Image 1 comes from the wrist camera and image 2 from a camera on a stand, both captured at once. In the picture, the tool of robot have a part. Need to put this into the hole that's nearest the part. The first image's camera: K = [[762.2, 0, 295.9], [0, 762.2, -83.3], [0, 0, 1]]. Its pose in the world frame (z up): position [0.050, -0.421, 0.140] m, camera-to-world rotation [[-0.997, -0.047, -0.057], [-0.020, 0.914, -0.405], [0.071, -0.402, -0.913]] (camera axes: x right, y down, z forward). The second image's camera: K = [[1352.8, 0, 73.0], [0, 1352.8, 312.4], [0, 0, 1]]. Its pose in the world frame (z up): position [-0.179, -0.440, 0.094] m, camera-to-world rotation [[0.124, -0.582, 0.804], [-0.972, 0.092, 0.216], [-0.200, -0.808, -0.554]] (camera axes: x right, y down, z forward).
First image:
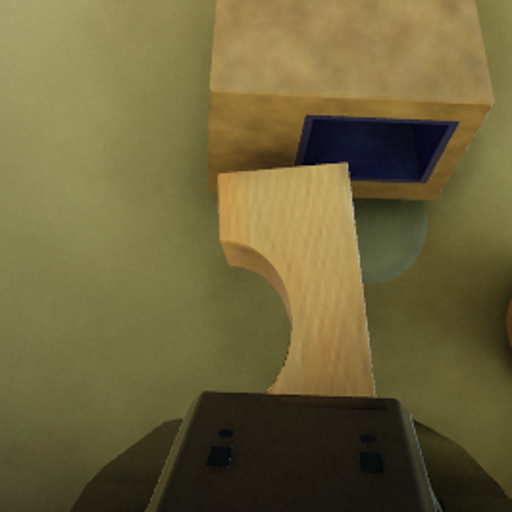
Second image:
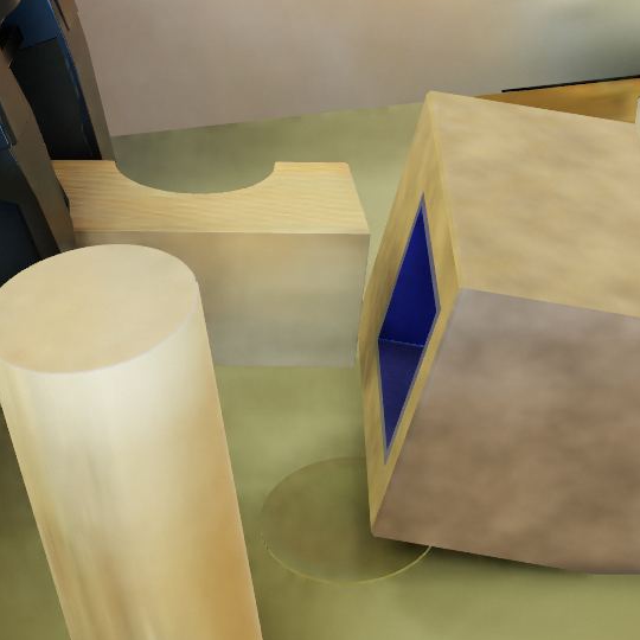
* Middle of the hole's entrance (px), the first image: [370, 151]
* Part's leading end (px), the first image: [283, 185]
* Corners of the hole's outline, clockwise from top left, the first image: [313, 119], [449, 124], [420, 180], [299, 175]
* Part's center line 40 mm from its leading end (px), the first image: [298, 380]
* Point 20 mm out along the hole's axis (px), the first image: [376, 235]
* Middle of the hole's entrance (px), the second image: [404, 327]
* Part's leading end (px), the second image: [351, 263]
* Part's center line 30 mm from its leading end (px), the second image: [193, 261]
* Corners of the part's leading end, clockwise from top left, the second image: [348, 162], [371, 233], [354, 368], [334, 288]
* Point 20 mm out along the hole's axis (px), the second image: [292, 308]
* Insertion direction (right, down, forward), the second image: [0.99, 0.17, -0.03]
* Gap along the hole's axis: 8 mm
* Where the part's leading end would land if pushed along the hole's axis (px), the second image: [393, 270]
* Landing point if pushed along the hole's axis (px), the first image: [283, 153]
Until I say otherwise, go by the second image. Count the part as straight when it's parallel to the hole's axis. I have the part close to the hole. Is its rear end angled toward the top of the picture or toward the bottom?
Bottom
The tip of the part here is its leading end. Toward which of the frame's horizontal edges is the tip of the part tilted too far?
Toward the top edge
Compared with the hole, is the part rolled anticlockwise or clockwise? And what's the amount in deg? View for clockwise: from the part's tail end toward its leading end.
Anticlockwise, 6°
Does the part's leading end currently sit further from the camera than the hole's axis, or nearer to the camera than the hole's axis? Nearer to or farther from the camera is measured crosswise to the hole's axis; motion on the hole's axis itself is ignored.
Further
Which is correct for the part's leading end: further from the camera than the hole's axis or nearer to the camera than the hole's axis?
Further
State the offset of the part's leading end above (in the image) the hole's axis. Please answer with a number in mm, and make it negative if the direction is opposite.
10
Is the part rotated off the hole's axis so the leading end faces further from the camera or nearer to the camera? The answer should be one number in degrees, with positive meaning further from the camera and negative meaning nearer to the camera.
1
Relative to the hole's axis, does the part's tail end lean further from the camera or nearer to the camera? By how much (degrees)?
Nearer, 1°
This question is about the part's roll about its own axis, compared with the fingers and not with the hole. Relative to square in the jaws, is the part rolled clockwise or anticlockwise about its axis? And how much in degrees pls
Clockwise, 1°
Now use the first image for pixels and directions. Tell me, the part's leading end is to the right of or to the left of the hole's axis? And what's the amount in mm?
Left, 21 mm
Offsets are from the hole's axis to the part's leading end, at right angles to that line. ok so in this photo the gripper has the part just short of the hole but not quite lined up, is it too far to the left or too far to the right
too far to the left
